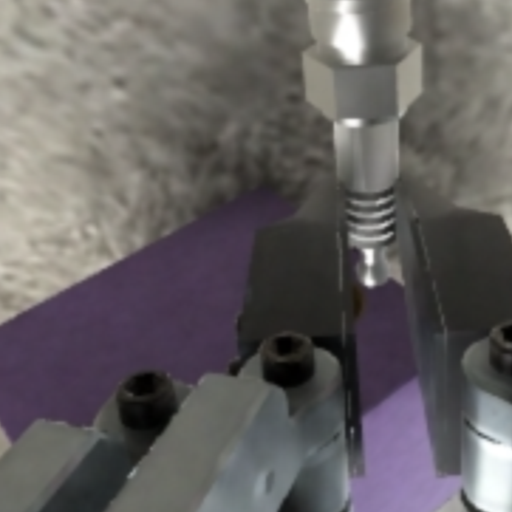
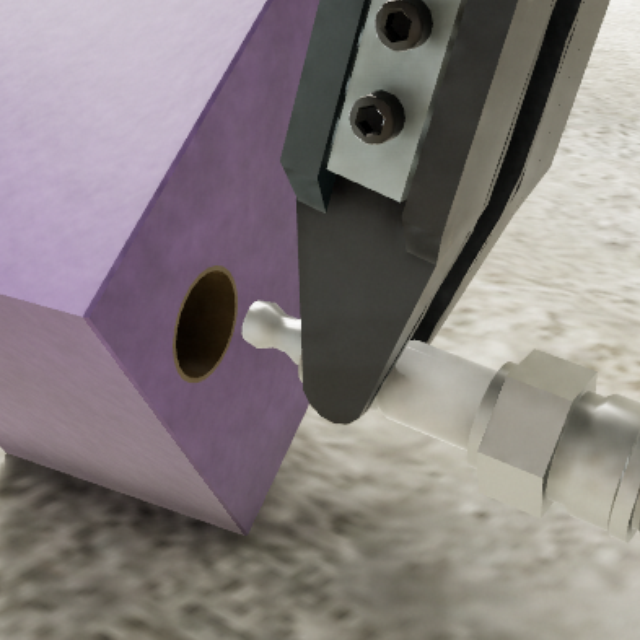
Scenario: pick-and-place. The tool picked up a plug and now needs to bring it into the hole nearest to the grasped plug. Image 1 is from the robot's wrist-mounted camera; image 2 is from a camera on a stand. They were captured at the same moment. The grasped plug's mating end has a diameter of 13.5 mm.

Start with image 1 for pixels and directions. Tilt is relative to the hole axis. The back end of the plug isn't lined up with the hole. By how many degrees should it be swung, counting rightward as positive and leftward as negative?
-2°
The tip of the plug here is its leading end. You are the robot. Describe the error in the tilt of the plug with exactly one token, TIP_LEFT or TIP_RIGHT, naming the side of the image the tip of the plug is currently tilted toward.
TIP_LEFT
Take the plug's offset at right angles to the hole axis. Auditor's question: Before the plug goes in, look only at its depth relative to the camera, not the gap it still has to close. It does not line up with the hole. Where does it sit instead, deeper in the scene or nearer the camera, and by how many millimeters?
Nearer the camera, 8.2 mm
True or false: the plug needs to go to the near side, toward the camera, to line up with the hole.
False
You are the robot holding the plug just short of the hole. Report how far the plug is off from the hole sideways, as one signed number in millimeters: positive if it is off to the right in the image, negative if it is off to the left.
+10.2 mm
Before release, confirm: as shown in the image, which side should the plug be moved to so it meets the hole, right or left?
Left
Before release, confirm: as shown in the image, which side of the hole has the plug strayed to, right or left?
Right
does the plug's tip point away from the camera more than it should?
no
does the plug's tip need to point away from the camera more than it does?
yes
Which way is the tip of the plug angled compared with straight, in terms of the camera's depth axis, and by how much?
Toward the camera, 6°
